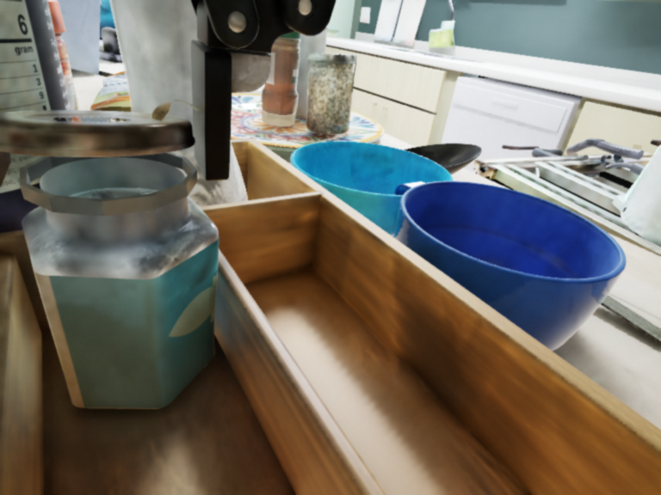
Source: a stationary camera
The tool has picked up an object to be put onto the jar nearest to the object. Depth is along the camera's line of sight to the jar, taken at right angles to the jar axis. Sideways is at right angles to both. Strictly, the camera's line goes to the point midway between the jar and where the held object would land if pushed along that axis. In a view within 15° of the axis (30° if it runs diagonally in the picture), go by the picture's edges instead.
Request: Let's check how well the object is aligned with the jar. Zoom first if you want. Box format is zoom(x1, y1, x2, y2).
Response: zoom(0, 0, 350, 350)
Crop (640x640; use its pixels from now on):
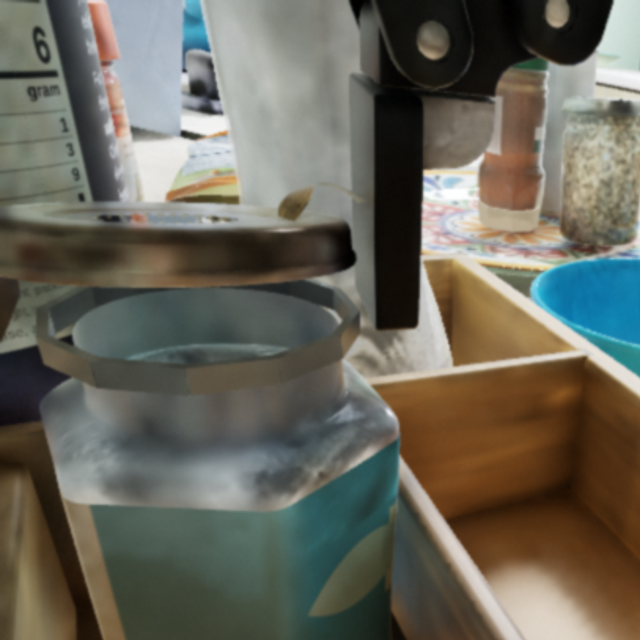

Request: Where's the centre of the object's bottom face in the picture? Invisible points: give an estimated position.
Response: (185, 261)

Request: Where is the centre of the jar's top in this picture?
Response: (208, 309)

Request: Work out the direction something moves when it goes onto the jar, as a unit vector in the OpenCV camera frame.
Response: [-0.12, 0.86, 0.50]

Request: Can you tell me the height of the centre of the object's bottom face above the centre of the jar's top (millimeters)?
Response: 6.1

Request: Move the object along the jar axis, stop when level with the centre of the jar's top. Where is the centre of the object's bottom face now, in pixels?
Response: (192, 299)

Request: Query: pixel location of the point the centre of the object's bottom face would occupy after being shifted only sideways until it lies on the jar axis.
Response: (202, 270)

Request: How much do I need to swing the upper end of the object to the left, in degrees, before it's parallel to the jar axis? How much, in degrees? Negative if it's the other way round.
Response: 1

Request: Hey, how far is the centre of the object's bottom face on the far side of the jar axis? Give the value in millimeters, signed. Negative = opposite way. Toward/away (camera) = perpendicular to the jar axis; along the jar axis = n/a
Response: 4.9

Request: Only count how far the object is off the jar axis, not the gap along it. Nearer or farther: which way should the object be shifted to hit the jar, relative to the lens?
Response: Nearer

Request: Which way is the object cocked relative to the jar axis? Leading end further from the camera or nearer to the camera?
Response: nearer

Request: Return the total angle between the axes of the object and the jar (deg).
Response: 9
